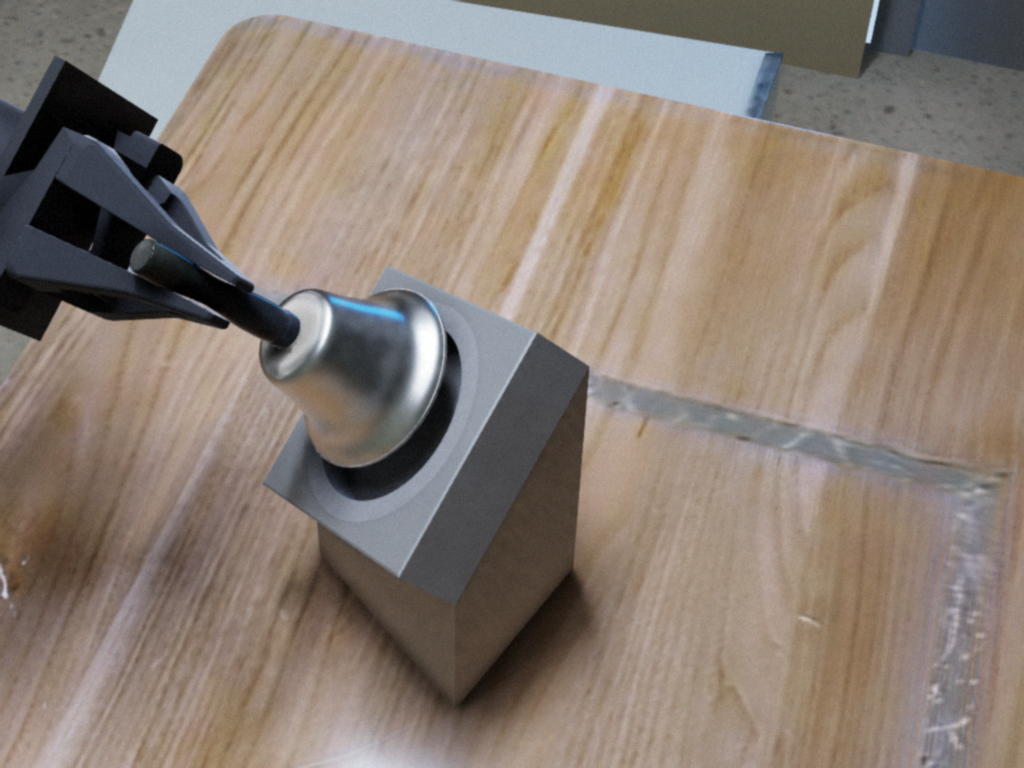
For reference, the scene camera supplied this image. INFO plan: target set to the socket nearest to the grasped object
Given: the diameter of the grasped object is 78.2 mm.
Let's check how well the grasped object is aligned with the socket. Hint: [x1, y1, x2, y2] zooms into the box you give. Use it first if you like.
[70, 160, 540, 630]
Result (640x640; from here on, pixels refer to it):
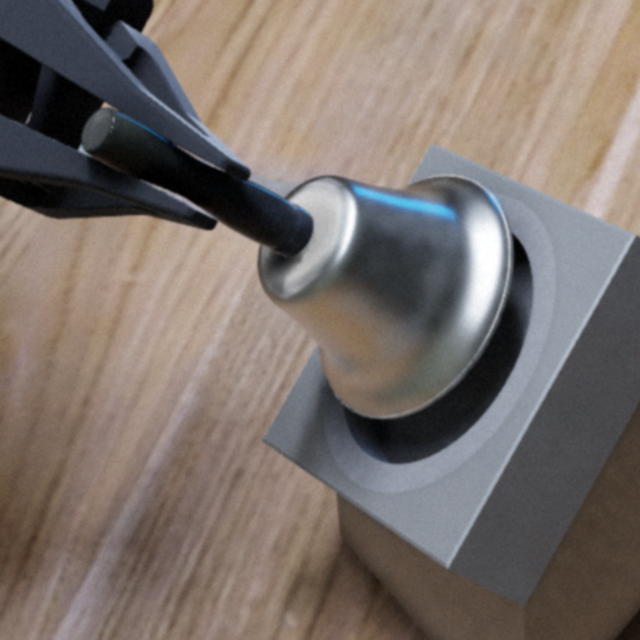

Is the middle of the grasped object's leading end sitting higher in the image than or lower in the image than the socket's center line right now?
higher

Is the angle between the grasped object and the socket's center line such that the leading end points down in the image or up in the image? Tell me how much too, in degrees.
up, 2°

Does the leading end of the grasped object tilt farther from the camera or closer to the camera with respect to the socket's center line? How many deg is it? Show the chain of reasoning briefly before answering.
If it were straight, the grasped object would be seen about 54° from end-on
It's seen about 50° from end-on
Its rear end leans 54 - 50 = 4° closer to the camera, so its leading end points farther from the camera
Answer: farther, 4°

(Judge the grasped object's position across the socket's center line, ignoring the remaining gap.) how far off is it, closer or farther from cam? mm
farther, 10.0 mm

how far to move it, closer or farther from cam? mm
closer, 10.0 mm

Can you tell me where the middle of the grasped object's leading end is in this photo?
[416, 297]

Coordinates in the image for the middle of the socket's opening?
[435, 340]

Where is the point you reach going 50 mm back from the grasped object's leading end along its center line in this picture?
[298, 234]

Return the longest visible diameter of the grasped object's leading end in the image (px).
260 px

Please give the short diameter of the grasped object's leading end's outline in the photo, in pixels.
168 px

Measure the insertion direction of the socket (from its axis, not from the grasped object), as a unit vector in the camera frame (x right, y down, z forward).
[0.66, 0.41, 0.63]

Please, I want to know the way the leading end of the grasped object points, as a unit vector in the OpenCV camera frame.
[0.63, 0.36, 0.69]

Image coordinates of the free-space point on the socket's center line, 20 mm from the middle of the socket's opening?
[387, 313]

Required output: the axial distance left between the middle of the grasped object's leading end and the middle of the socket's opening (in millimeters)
6.7 mm

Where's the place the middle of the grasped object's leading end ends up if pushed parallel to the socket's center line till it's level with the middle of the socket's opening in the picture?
[432, 306]
